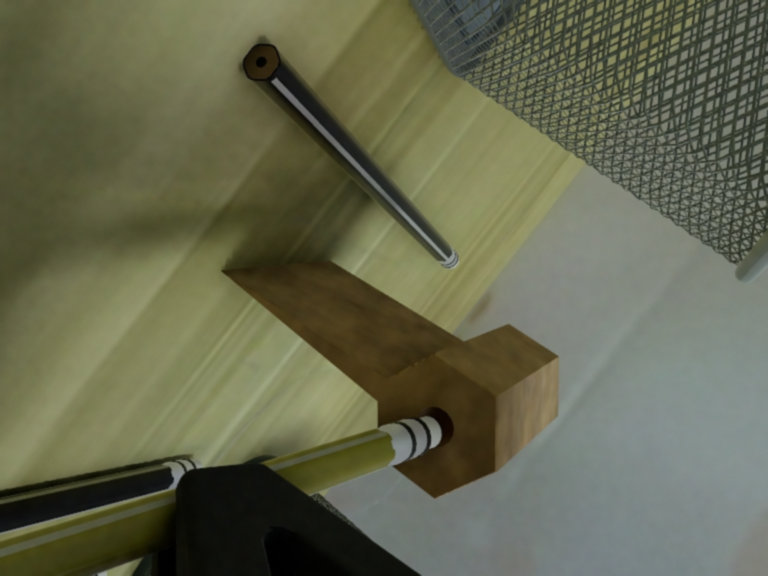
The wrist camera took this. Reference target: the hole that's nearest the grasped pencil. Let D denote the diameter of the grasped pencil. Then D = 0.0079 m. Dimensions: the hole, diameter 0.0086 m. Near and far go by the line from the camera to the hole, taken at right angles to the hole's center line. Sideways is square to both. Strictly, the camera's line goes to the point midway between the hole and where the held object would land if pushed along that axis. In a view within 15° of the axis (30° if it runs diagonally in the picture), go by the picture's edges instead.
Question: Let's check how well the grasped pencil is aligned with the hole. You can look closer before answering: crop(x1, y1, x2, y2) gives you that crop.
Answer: crop(340, 350, 490, 500)
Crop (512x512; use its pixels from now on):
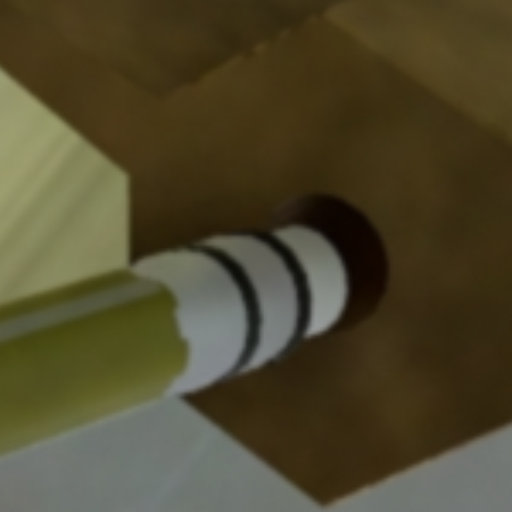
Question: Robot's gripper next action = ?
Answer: Tilt the grasped pencil's back end 8° toward the bottom of the picture and 9° nearer to the camera, pivoting on its leading end. Move the grasped pencil 1 mm nearer to the camera. Then push it straight in.
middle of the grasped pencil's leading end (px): (307, 278)
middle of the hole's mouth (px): (322, 263)
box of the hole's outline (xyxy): [257, 193, 388, 332]
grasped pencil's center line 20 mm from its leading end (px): (102, 346)
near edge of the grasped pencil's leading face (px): (344, 254)
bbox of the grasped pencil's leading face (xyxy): [264, 225, 351, 331]
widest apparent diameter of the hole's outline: 144 px
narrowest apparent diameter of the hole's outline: 125 px
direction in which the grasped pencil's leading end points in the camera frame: [0.61, -0.05, 0.79]
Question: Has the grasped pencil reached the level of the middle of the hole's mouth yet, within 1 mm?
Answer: yes
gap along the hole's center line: 1 mm
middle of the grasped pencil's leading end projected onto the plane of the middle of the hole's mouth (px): (311, 275)
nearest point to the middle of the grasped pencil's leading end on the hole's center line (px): (318, 265)
